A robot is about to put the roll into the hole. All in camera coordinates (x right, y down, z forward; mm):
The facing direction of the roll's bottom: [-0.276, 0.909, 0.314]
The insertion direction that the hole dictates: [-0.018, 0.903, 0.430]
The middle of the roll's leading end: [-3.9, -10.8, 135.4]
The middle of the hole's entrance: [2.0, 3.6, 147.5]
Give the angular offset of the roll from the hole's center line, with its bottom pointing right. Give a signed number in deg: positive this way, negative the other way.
-15

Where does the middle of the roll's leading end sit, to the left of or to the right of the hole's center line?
left

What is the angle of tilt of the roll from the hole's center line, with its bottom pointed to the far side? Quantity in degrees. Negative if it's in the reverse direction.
-6

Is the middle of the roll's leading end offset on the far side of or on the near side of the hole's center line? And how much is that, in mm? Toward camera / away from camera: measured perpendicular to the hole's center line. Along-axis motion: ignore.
5 mm to the near side
